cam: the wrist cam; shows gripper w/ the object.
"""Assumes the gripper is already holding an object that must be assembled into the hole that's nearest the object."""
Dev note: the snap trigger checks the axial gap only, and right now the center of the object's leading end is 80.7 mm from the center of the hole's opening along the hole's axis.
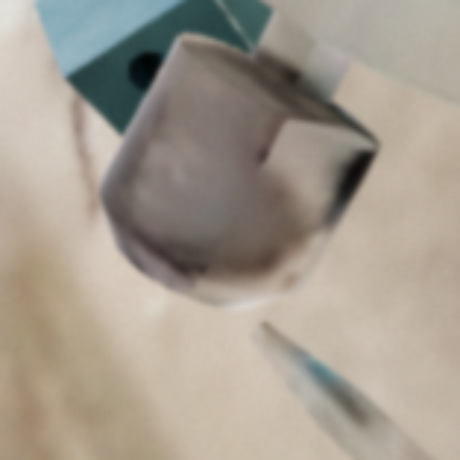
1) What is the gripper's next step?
Swing the object's rear end 17° to the left and 14° nearer to the camera, pivoting on its leading end. Move the object 4 mm to the right and 4 mm nearer to the camera. Then slide it straight in.
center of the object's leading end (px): (259, 331)
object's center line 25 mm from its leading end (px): (361, 428)
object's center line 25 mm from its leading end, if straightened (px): (312, 440)
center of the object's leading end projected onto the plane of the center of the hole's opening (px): (142, 92)
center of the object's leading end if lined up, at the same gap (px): (271, 307)
